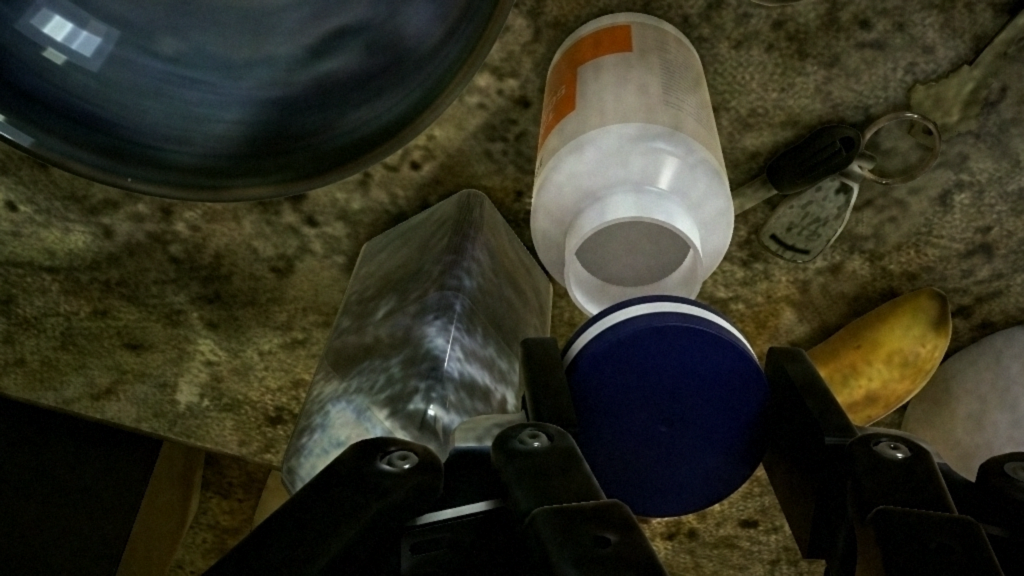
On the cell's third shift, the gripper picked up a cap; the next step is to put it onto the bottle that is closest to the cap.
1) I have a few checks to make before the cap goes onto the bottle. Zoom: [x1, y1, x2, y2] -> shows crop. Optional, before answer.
[440, 126, 890, 576]
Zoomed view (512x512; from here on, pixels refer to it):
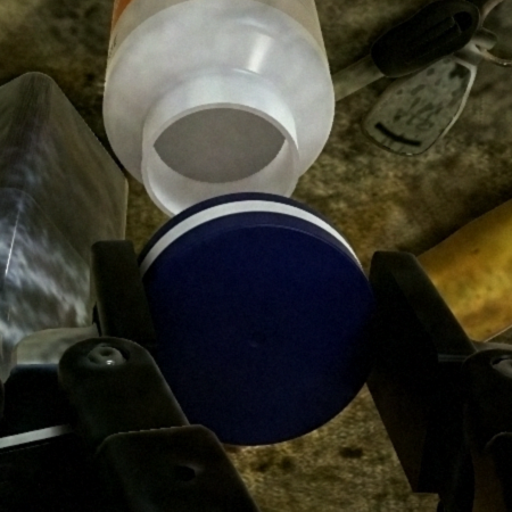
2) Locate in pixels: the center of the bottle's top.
[220, 169]
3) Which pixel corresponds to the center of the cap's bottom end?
[244, 303]
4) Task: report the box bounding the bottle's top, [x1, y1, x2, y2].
[140, 102, 300, 231]
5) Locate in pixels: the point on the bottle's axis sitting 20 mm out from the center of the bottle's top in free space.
[223, 232]
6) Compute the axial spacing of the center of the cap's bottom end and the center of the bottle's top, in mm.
40.0 mm
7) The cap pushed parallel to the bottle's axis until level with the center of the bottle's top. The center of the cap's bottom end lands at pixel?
[234, 165]
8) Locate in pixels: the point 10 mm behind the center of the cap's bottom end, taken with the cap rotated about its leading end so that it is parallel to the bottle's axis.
[246, 345]
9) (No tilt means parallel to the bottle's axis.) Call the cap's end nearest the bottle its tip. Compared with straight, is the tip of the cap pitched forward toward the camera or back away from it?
The tip is pitched back away from the camera.
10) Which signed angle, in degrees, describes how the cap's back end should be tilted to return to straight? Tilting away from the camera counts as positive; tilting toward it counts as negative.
+17°
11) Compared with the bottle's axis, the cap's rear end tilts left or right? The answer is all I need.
Right
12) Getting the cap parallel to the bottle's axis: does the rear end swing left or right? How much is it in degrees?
Left, 7 degrees
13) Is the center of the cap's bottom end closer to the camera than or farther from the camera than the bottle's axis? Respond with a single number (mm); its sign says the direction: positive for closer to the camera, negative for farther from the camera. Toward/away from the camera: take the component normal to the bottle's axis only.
0.7
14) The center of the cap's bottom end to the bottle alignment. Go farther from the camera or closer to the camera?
Farther
